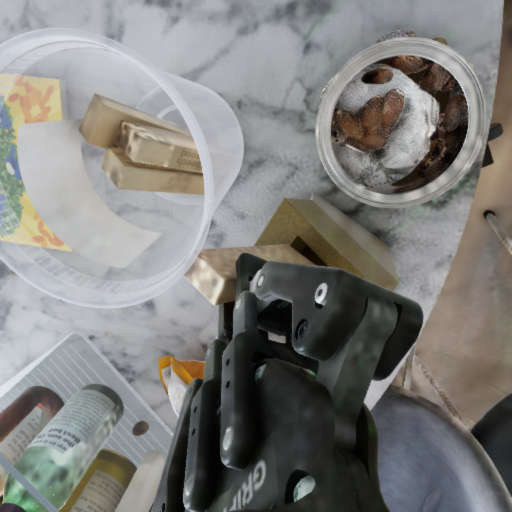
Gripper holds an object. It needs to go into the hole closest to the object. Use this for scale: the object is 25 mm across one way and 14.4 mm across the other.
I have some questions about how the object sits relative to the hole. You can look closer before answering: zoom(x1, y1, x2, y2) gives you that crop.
zoom(190, 190, 380, 380)
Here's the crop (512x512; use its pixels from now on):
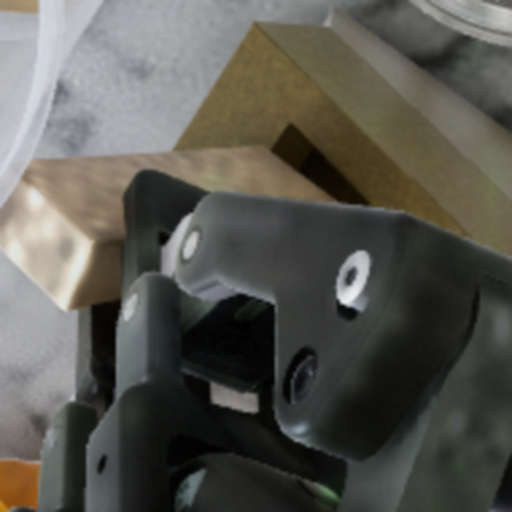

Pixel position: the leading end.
[289, 203]

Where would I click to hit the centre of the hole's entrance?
[309, 192]

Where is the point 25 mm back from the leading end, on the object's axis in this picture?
[216, 212]

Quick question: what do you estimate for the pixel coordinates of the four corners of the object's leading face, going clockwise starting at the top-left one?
[262, 144], [346, 207], [317, 263], [236, 199]

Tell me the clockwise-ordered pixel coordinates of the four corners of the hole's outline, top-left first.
[290, 120], [374, 207], [329, 265], [250, 178]

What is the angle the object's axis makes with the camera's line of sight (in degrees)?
36

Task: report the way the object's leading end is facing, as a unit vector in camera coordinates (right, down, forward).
[0.65, -0.06, 0.76]

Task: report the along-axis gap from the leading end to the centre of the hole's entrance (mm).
5

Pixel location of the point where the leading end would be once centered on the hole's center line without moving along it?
[297, 194]

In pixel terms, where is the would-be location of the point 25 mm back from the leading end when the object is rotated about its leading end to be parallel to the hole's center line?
[217, 212]

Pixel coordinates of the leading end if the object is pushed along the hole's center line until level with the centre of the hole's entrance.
[302, 201]

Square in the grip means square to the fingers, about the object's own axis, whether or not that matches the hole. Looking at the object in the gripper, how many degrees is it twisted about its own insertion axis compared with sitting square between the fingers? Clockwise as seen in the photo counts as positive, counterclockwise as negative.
-8°

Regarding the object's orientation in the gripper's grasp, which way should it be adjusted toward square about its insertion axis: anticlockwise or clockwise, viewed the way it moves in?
Clockwise

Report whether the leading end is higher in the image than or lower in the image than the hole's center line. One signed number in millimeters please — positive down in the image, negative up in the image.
2

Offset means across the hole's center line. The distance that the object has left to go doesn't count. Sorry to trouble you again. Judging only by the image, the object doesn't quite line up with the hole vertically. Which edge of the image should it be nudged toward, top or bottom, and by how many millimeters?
Top, 2 mm

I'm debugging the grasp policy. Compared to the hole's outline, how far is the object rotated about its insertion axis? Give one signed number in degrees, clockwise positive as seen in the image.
-10°

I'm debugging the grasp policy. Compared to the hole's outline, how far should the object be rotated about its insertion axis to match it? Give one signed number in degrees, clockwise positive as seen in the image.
10°

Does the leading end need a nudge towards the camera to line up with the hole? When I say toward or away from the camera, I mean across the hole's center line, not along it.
Yes

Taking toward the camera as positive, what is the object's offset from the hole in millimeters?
-2 mm

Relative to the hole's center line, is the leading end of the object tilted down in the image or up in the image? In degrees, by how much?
0°

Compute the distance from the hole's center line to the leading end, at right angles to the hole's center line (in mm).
3
